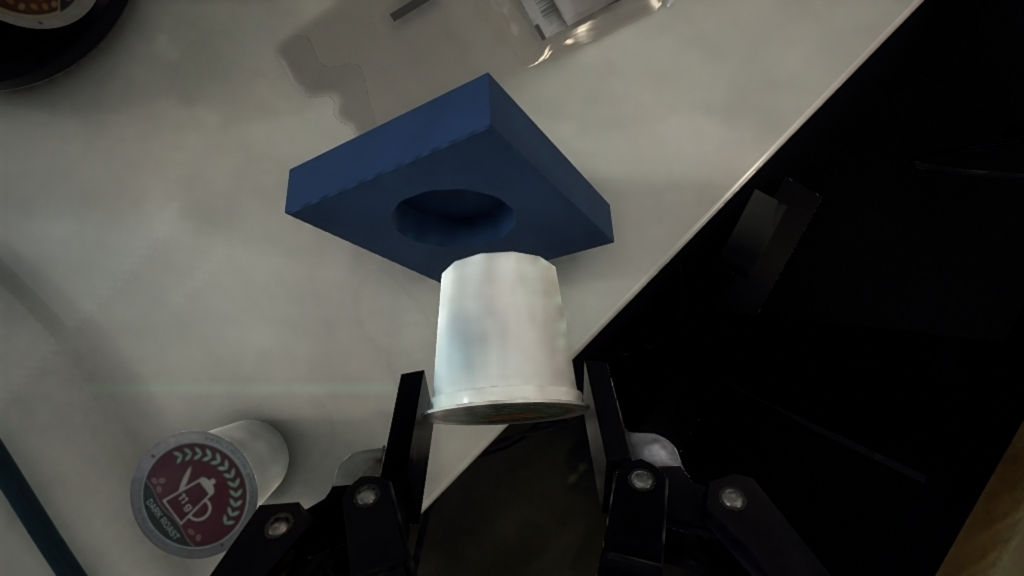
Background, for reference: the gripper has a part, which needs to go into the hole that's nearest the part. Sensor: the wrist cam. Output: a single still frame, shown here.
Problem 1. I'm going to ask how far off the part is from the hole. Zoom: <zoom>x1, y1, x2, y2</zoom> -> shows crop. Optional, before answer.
<zoom>310, 130, 630, 450</zoom>
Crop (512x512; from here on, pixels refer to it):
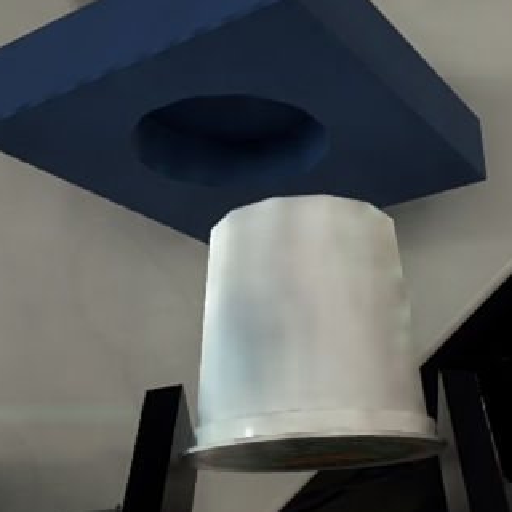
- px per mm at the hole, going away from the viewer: 2.3

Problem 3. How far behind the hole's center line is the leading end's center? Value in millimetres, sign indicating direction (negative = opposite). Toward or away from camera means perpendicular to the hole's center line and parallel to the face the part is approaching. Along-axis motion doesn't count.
9

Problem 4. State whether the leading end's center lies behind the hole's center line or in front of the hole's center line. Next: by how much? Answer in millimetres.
behind, 9 mm
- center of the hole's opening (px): (230, 146)
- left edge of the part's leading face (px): (211, 232)
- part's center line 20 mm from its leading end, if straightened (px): (306, 324)
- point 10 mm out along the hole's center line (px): (231, 191)
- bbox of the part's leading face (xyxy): [212, 192, 392, 260]
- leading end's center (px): (302, 229)
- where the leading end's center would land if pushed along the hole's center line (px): (300, 163)
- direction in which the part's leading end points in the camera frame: [-0.05, -0.94, 0.35]
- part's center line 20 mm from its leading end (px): (307, 324)
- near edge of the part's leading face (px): (305, 192)
